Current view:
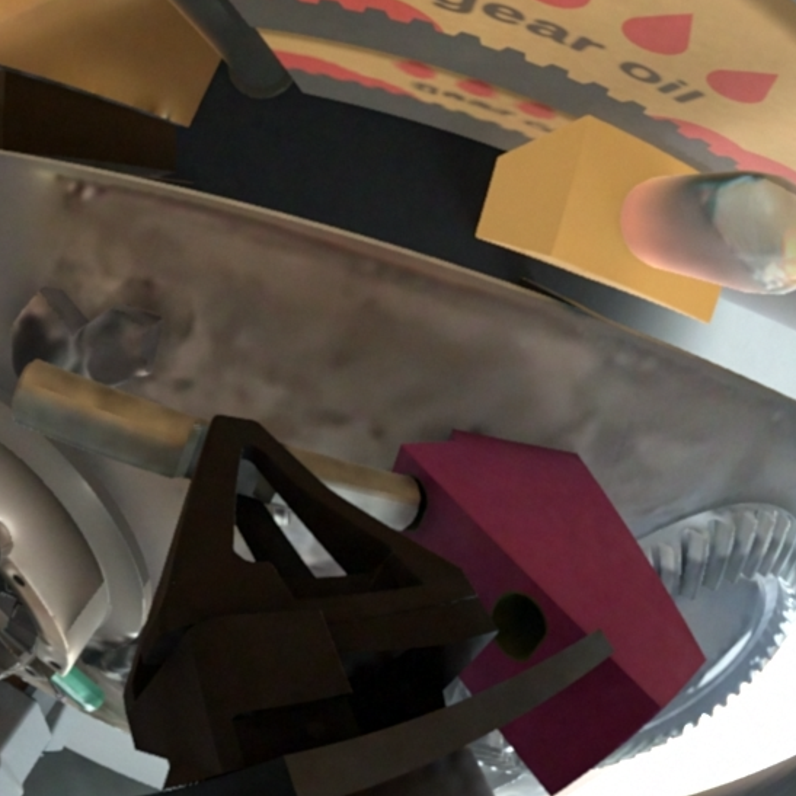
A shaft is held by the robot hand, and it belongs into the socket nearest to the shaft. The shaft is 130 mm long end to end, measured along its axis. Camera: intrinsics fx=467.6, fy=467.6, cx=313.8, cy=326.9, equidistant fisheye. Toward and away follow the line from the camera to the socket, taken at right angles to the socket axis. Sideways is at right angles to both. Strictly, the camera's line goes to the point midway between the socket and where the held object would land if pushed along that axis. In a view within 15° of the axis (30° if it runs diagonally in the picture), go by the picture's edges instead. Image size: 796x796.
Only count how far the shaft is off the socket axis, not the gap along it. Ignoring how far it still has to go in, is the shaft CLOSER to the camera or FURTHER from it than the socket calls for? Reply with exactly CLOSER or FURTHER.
CLOSER
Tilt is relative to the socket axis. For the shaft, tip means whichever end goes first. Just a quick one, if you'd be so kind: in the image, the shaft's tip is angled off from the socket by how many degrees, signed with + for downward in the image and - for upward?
+15°
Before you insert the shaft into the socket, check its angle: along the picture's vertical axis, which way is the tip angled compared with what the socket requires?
Down
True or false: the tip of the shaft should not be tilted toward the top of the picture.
False
